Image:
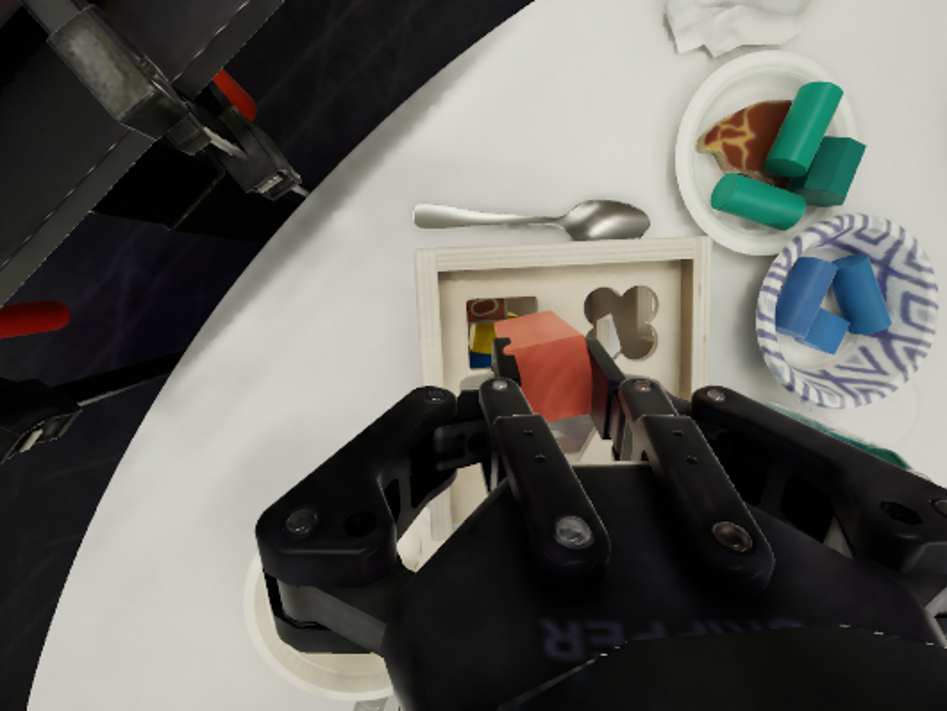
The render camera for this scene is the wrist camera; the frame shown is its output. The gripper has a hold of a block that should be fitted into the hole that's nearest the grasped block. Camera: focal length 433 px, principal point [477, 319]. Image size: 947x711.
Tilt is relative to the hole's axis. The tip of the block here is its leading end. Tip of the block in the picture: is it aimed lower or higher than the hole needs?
higher
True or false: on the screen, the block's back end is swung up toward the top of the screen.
False
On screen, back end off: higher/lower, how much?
Lower, 3°
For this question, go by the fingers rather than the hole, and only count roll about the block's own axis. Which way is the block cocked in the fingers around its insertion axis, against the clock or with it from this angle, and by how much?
Against the clock, 13°
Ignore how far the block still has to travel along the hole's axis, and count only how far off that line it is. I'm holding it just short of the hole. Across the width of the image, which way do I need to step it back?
To the left.
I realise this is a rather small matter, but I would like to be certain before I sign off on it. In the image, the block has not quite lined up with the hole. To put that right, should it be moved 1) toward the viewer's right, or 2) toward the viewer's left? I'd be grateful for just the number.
2
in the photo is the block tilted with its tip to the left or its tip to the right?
right
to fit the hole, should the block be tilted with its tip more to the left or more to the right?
left
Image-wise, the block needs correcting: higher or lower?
Higher
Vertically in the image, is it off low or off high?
Low
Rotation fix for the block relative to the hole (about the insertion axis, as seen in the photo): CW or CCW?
CW
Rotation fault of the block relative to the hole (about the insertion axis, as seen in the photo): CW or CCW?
CCW
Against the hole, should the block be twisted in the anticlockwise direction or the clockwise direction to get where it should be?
clockwise
